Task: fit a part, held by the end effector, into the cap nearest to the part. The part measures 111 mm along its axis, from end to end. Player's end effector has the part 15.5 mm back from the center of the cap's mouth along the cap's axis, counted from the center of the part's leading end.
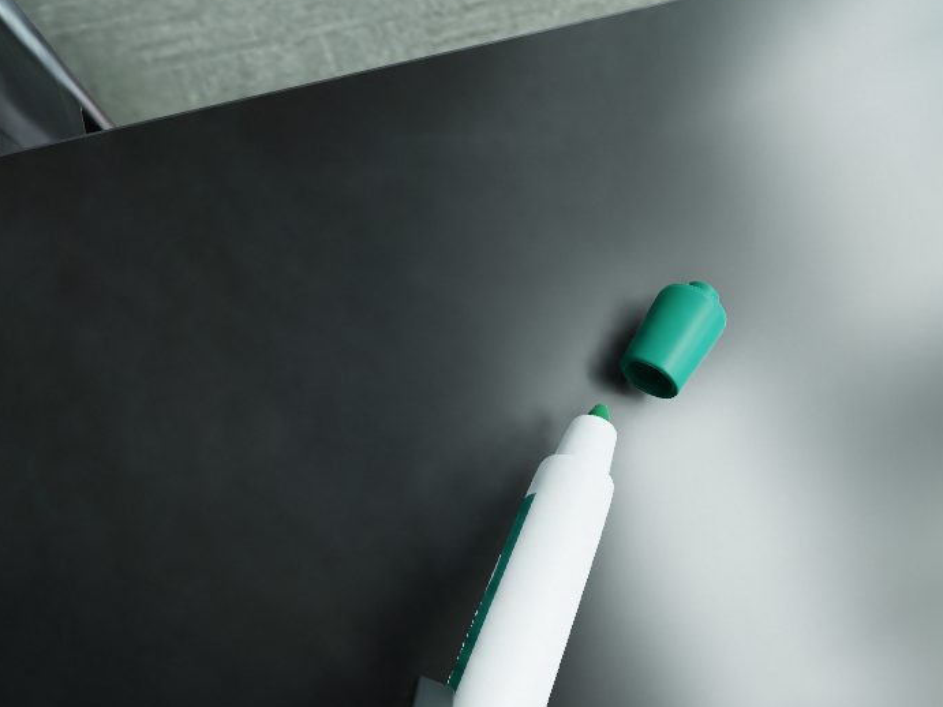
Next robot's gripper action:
Tilt the part's rear end 12 degrees left and 19 degrees farther from the camera, pivoting on its leading end. Move the part 5.4 mm right and 6.1 mm farther from the camera. Then guide it straight in.
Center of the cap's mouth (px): [648, 379]
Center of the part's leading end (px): [601, 408]
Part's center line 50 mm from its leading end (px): [533, 595]
